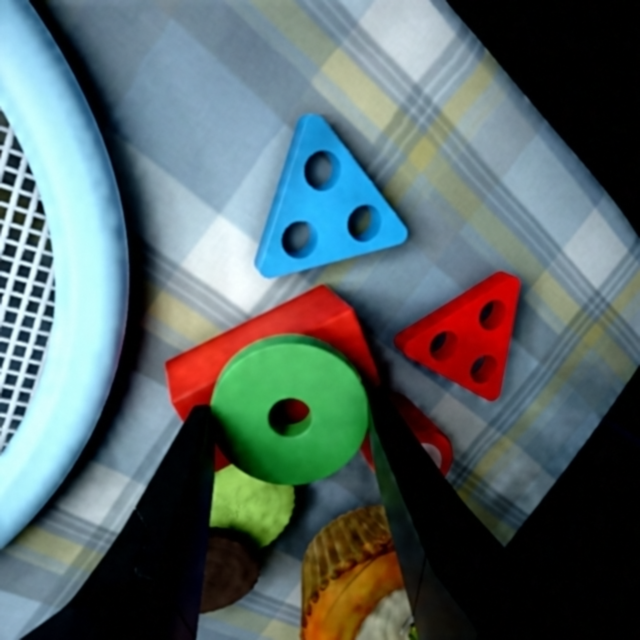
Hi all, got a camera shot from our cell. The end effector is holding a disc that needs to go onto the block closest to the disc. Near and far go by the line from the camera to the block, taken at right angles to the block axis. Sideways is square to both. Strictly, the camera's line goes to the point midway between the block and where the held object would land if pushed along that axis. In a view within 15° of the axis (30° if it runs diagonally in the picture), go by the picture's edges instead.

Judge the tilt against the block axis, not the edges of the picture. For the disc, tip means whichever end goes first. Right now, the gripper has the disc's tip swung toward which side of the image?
Right

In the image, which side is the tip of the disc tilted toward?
Right

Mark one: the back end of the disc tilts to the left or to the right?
left

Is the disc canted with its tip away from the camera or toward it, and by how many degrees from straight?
Tip away from the camera, 7.9°

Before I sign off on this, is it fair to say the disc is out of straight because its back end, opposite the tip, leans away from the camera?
No
